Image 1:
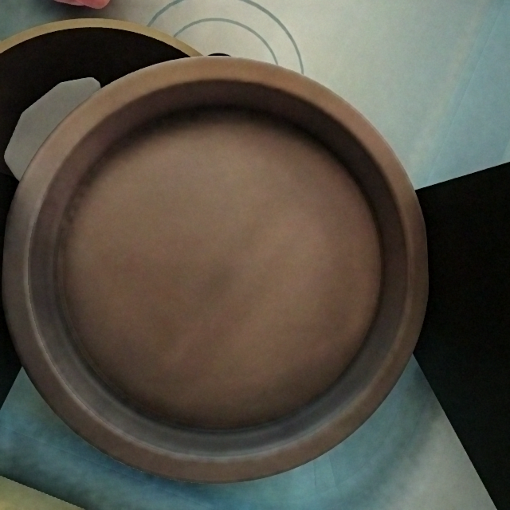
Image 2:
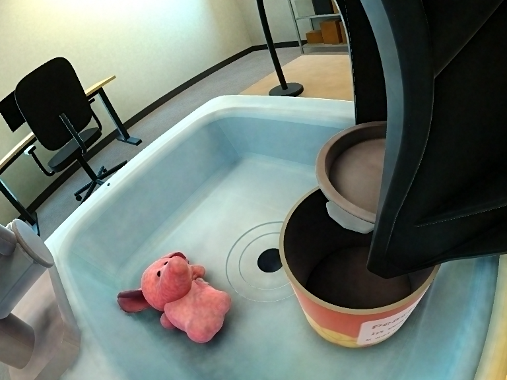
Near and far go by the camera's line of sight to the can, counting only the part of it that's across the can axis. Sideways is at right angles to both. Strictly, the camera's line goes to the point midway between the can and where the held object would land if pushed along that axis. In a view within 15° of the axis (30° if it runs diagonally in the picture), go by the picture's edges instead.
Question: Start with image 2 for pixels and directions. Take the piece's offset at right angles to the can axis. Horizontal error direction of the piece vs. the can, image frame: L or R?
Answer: R

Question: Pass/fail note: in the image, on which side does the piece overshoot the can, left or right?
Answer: Right

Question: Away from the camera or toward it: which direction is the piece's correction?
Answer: Toward the camera.

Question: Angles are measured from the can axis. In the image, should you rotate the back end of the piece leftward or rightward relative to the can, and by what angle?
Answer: Leftward, 2°

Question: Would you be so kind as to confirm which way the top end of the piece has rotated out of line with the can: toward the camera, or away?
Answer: Away

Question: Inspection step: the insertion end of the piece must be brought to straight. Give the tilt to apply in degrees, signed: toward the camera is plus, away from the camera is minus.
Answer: -2°

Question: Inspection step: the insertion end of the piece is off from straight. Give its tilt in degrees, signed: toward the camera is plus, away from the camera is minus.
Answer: 2°
